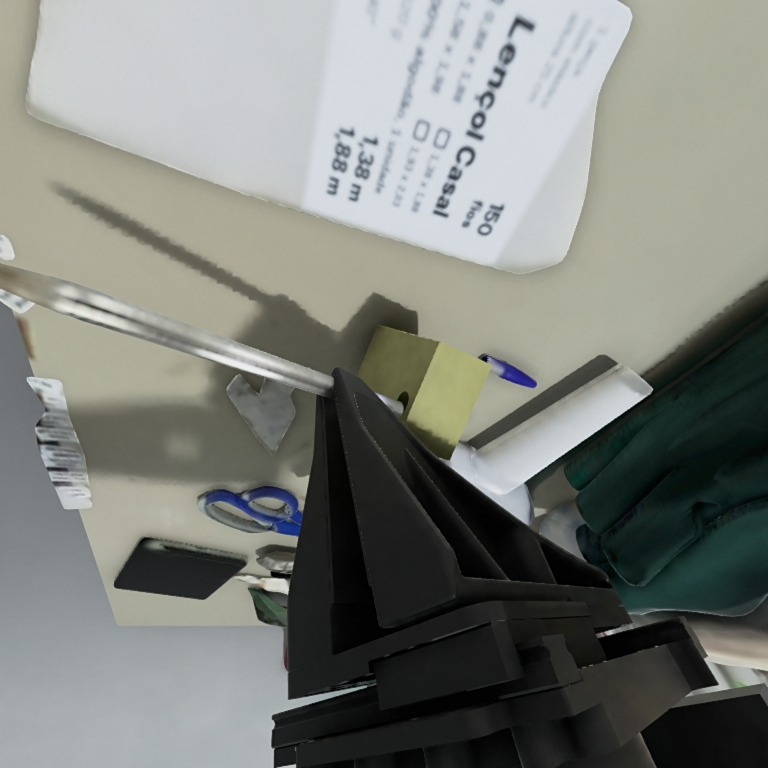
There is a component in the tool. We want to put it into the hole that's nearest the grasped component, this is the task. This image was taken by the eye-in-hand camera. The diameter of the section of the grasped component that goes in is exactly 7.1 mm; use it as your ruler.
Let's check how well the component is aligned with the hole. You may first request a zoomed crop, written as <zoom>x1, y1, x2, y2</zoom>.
<zoom>360, 370, 460, 470</zoom>
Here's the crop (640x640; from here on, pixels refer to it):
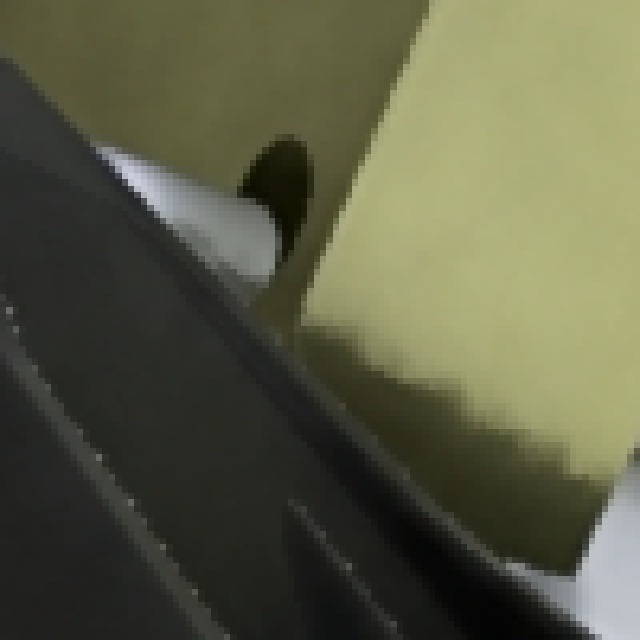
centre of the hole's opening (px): [267, 211]
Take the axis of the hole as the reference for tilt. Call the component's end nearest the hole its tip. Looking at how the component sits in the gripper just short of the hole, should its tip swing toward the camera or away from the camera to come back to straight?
Its tip should swing 20° toward the camera.
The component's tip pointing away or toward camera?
away
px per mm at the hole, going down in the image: 15.2
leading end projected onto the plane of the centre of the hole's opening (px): [270, 265]
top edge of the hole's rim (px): [293, 136]
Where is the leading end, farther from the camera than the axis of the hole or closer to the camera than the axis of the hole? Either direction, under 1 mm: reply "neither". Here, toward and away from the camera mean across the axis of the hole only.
closer
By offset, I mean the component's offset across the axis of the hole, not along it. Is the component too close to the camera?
Yes.
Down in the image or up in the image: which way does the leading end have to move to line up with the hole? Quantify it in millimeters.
3.3 mm up
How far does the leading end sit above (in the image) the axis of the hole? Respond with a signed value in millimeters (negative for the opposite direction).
-3.3
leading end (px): [235, 253]
